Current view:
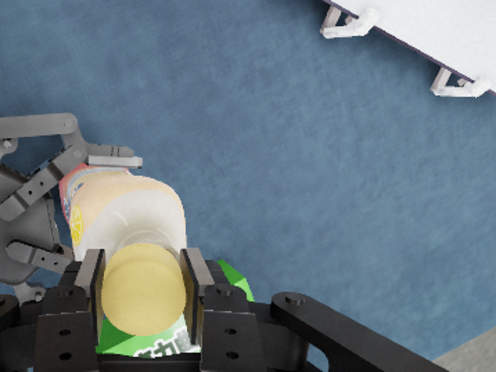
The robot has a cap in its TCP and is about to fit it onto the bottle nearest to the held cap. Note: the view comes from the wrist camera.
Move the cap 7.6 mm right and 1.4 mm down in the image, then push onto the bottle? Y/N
No. Tilt the cap's tail end 13 degrees right, pivoting on its leading end. Then make that move, and slide it straight on.
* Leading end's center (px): (142, 279)
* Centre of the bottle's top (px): (155, 273)
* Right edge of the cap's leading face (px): (181, 279)
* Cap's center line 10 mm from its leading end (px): (143, 290)
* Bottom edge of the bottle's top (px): (155, 301)
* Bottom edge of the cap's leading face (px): (142, 313)
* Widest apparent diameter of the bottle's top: 61 px
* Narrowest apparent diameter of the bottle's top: 55 px
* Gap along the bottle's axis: 8.5 mm
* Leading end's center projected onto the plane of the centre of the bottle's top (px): (138, 271)
